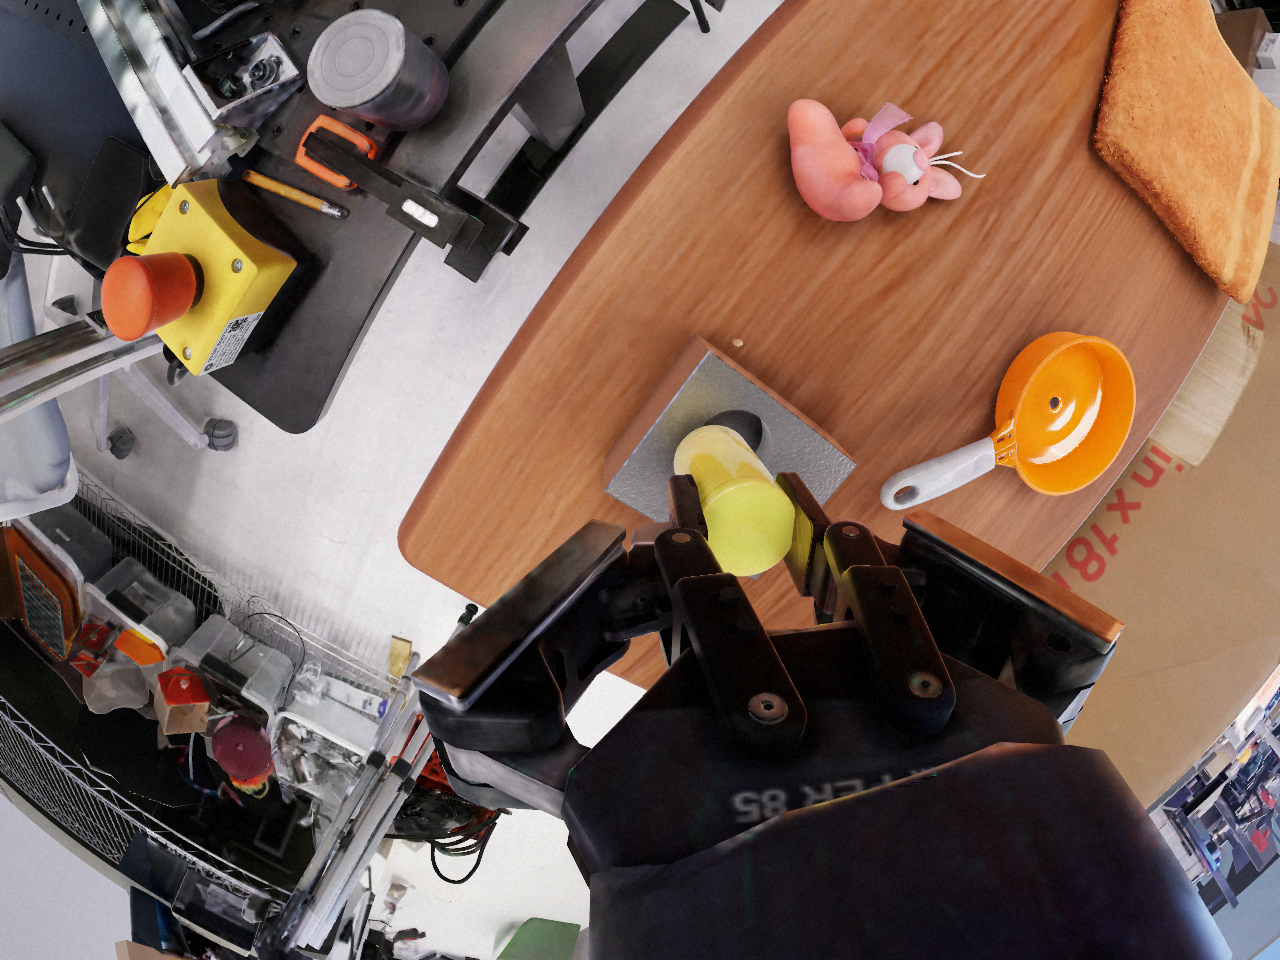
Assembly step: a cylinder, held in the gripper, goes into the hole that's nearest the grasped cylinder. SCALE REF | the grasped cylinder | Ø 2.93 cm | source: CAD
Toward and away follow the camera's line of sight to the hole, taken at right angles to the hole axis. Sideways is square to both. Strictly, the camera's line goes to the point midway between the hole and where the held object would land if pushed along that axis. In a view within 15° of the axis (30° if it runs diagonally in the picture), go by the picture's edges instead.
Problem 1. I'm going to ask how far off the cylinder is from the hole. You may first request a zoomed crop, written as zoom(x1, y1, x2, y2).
zoom(620, 350, 850, 580)
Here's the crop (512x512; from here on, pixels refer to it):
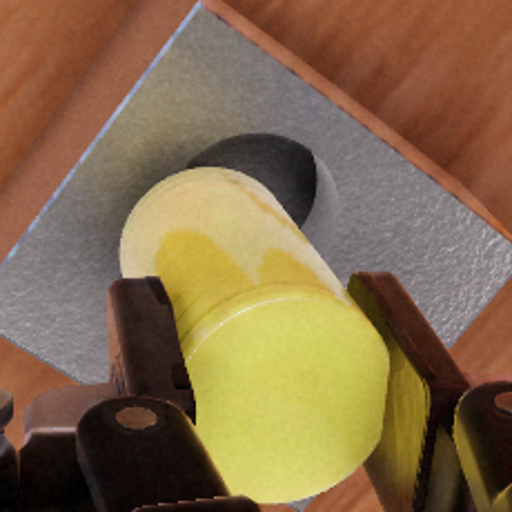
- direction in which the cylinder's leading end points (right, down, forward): [-0.04, -0.35, 0.94]

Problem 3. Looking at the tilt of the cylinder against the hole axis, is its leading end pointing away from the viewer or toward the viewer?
away
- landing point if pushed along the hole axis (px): (198, 232)
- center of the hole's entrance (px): (252, 219)
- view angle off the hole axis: 25 deg
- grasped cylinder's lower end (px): (205, 250)
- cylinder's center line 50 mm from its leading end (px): (268, 372)
